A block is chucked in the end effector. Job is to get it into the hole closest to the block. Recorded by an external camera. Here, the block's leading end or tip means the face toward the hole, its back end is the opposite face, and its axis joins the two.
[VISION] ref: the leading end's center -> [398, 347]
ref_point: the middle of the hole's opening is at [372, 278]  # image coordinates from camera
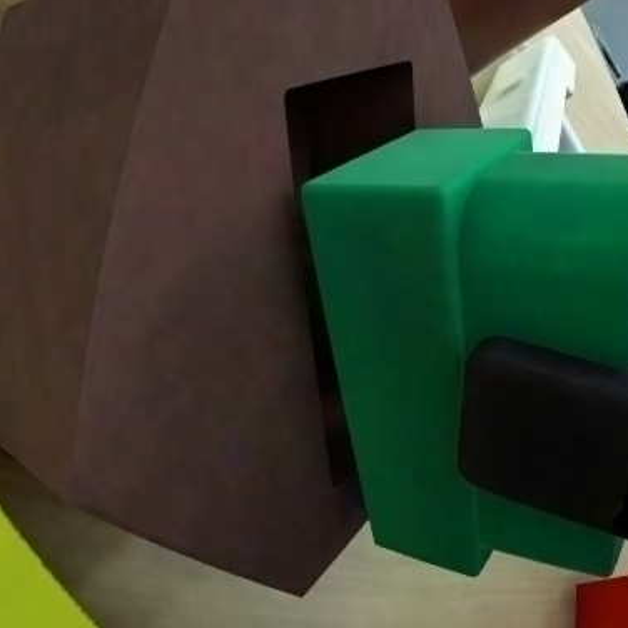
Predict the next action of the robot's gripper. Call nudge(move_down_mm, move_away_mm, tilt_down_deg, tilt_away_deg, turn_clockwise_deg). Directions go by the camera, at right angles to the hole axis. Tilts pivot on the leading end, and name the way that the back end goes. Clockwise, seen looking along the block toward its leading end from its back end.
nudge(-9.7, -2.9, 4, 3, 1)
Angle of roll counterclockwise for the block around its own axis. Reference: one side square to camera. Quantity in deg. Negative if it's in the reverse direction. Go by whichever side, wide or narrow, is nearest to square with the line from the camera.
35
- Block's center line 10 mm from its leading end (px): [455, 357]
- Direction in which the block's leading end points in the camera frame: [-0.84, -0.08, 0.54]
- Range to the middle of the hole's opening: 9.6 cm
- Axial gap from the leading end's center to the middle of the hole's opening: 5.8 mm
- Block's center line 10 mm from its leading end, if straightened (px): [455, 362]
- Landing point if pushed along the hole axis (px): [366, 339]
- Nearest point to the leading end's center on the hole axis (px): [404, 285]
